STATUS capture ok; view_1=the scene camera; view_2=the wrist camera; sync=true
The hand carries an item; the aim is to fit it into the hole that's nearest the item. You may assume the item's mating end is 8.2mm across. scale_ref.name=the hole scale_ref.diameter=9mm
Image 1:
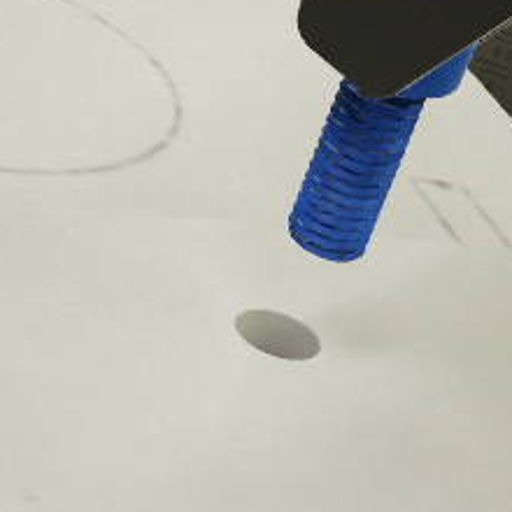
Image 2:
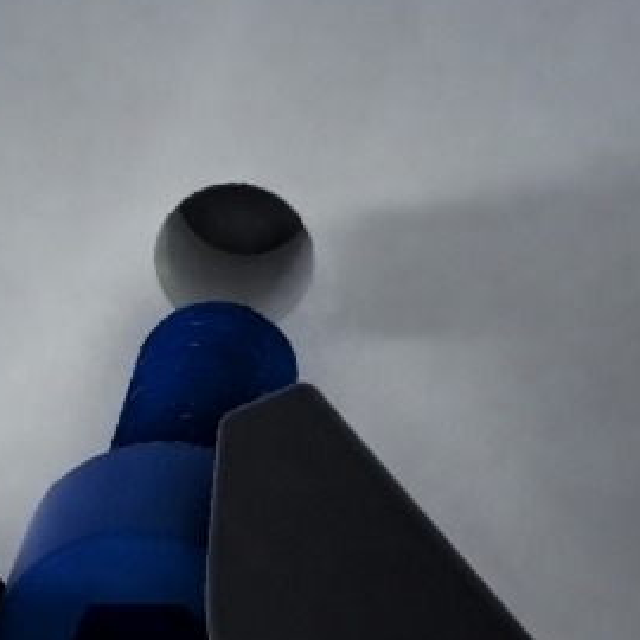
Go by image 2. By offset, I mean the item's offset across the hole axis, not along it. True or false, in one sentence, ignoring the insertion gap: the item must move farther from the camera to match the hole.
False, it must not move farther from the camera.
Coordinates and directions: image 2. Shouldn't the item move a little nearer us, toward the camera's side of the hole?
Yes
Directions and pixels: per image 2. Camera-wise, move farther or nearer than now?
Nearer
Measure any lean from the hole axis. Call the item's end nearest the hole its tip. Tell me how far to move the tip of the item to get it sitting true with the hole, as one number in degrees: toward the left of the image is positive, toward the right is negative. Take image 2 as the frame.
2°
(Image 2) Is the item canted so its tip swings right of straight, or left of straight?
Right
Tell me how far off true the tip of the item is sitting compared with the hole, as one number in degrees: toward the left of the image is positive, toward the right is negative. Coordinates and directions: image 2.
-2°
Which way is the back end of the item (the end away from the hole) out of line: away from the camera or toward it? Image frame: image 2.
Away from the camera
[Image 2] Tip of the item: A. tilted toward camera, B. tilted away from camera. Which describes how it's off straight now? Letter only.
A
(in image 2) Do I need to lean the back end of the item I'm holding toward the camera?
Yes.
